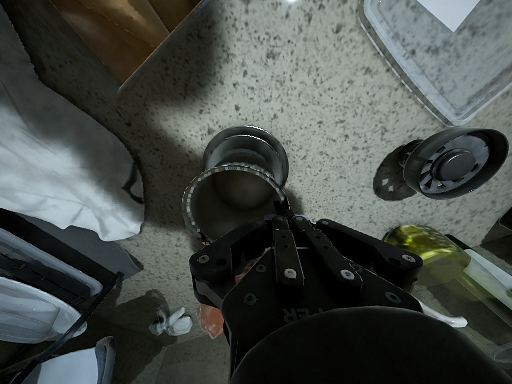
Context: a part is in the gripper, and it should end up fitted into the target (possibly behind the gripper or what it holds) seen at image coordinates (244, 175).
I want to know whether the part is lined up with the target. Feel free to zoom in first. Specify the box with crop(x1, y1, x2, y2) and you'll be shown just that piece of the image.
crop(170, 130, 310, 270)
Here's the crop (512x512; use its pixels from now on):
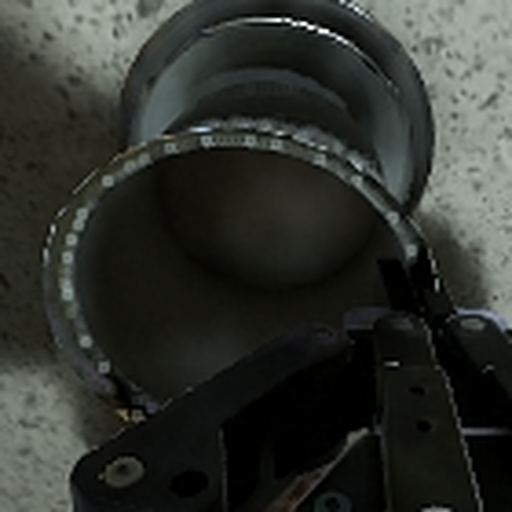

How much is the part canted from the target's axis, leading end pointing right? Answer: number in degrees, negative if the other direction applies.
1

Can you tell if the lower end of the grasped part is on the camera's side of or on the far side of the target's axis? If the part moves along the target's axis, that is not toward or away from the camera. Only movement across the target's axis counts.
Far side

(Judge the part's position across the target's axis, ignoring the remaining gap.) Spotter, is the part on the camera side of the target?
No

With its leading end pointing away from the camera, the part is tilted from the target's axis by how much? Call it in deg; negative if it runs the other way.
1

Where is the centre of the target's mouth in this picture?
(272, 167)

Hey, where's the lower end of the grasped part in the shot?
(269, 194)

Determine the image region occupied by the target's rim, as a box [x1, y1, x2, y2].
[136, 24, 407, 281]

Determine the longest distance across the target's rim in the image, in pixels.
274 px

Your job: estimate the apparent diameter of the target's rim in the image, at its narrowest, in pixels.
251 px

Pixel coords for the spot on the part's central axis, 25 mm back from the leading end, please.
(262, 223)

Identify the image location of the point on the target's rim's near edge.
(296, 27)

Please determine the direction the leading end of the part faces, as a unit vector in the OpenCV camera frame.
[0.02, -0.46, 0.89]

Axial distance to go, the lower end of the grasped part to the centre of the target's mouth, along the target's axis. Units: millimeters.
Can't tell exactly from this far: about 0 to 9 mm. A closer look would help.

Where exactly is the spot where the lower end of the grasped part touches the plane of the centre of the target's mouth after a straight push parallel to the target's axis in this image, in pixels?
(270, 188)
